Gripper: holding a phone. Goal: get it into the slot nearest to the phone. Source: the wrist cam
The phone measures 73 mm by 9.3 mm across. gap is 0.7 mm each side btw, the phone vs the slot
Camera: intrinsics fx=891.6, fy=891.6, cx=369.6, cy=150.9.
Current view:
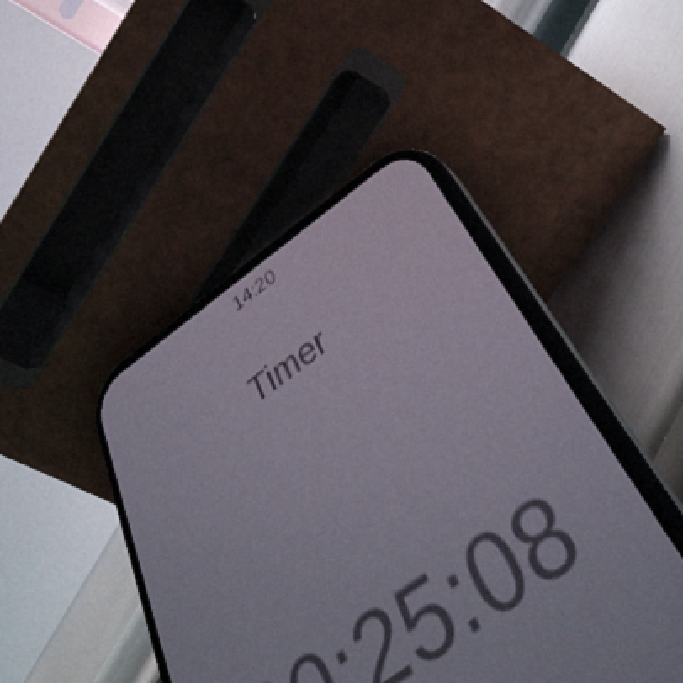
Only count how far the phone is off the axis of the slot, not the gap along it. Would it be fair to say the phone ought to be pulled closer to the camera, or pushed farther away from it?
pushed
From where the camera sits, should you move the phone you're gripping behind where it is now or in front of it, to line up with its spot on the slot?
Behind
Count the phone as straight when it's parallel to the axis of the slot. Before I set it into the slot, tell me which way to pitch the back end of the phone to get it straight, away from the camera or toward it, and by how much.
Toward the camera by 33°
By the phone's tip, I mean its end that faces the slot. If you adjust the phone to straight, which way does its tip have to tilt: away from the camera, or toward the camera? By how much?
Away from the camera, 33 degrees
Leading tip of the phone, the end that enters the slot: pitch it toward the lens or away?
Away
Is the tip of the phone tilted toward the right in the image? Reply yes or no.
no
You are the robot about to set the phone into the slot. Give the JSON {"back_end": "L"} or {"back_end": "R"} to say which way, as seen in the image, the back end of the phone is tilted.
{"back_end": "R"}
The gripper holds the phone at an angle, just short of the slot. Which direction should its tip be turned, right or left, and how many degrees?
Right, 12 degrees
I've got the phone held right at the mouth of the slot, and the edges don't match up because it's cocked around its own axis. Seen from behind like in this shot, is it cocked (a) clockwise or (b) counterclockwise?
a
